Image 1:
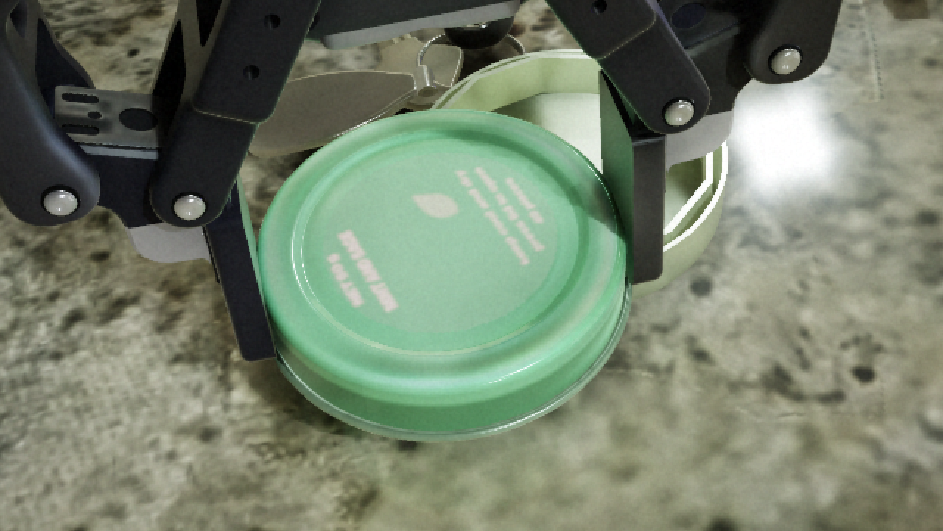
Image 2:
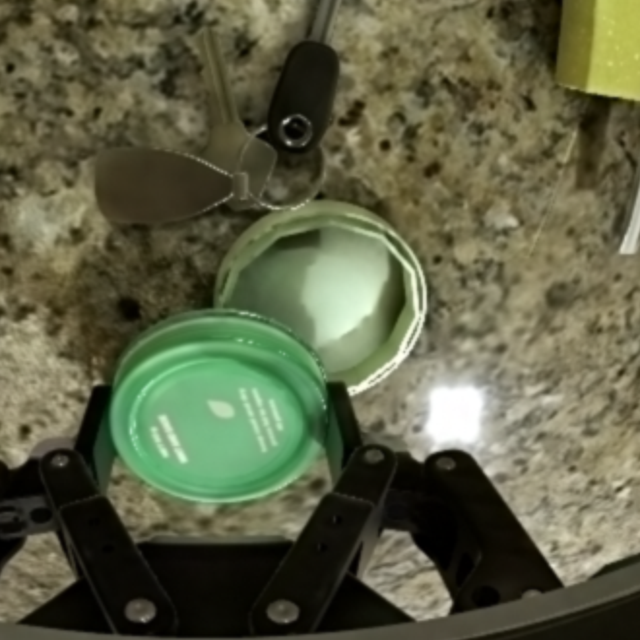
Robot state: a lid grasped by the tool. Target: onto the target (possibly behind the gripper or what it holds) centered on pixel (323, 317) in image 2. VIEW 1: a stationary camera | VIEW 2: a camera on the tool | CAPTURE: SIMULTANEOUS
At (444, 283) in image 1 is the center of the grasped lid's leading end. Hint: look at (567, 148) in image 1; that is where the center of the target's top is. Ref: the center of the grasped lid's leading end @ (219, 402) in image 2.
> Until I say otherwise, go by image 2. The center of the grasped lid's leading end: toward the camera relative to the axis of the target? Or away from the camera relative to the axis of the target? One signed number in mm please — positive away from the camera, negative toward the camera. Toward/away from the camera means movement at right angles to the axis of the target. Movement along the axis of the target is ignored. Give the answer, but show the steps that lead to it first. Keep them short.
Image 2: leading end at (219, 402), target at (323, 317)
Image 1: leading end at (444, 283), target at (567, 148)
Let g be the gap along the axis, d the offset away from image 2's camera, and s the offset to the right in image 2
s ≈ -35.5 mm
In image 2 it looks 17.8 mm out along the axis: 0.51 g + 0.85 d + 0.17 s = 17.8
In image 1 it looks -25.5 mm out along the axis: 0.71 g - 0.67 d + 0.24 s = -25.5
Solving: g = 1.6 mm, d = 27.1 mm
Answer: 27.1
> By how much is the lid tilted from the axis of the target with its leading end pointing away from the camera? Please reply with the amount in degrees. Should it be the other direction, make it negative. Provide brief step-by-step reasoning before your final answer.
Leading end at (219, 402)
10 mm back along its center line: (219, 421)
If it were straight, that would be at (218, 421)
The difference has a component of 0.5 px away from the camera
At about 2.43 px/mm, that's 0.5 / 2.43 = 0.2 mm
Its back end leans asin(0.2 / 10) = 1° that way, so its leading end points toward the camera
Answer: -1
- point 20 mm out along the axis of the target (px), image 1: (566, 77)
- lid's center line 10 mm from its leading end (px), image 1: (441, 250)
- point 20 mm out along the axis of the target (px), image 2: (333, 351)
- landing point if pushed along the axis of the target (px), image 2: (219, 400)
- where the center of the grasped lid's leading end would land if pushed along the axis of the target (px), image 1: (445, 287)
